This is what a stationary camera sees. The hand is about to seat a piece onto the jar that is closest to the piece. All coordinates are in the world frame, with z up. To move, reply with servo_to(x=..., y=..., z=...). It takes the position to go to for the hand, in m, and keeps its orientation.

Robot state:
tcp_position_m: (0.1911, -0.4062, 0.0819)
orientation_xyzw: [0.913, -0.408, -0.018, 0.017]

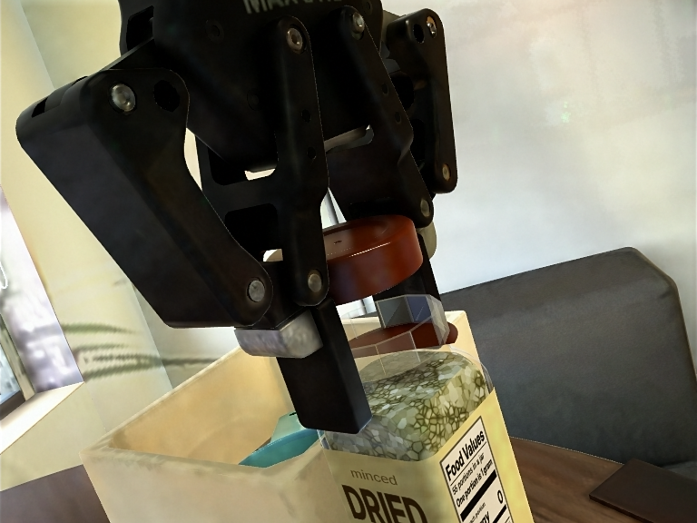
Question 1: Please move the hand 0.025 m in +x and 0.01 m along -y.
servo_to(x=0.2161, y=-0.4162, z=0.0819)
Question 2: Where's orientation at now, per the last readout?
[0.913, -0.408, -0.018, 0.017]
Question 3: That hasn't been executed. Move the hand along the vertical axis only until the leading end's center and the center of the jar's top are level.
servo_to(x=0.1911, y=-0.4062, z=0.0679)
